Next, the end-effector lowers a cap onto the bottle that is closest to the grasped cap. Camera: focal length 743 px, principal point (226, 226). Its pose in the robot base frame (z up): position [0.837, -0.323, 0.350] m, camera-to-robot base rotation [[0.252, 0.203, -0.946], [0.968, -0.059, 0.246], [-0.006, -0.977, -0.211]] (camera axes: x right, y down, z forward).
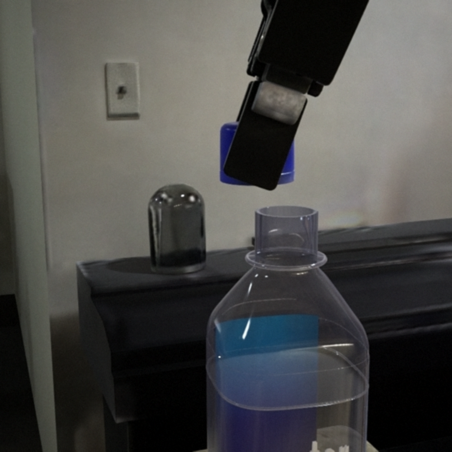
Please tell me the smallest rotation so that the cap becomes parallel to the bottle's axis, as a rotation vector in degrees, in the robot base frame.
[0, 0, 0]
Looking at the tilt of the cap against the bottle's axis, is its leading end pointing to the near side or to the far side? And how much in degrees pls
0°
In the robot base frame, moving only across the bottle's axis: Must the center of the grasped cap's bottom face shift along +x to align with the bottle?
yes
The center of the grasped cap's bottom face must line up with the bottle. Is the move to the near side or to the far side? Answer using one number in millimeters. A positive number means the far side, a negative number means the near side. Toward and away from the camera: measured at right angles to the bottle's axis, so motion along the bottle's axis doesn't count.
-10.9
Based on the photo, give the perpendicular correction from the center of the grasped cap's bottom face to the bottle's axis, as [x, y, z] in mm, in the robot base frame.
[14.1, 7.9, 0.0]
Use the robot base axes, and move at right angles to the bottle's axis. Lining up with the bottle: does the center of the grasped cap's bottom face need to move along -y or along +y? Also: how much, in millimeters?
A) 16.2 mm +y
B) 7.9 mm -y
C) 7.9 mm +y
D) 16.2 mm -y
C
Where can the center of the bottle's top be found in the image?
(286, 211)
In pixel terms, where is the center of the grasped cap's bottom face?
(257, 180)
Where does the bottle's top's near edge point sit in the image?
(287, 217)
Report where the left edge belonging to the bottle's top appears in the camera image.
(254, 211)
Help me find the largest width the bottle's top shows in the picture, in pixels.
64 px
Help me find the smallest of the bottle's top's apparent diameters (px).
12 px
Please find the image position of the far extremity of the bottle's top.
(285, 205)
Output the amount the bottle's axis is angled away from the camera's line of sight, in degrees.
79°
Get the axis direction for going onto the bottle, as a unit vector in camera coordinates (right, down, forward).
[0.01, 0.98, 0.21]
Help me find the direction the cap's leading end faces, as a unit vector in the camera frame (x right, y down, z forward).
[0.01, 0.98, 0.20]
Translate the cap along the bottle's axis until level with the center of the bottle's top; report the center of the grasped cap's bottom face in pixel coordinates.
(257, 205)
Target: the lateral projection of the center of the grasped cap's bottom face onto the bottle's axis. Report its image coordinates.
(286, 184)
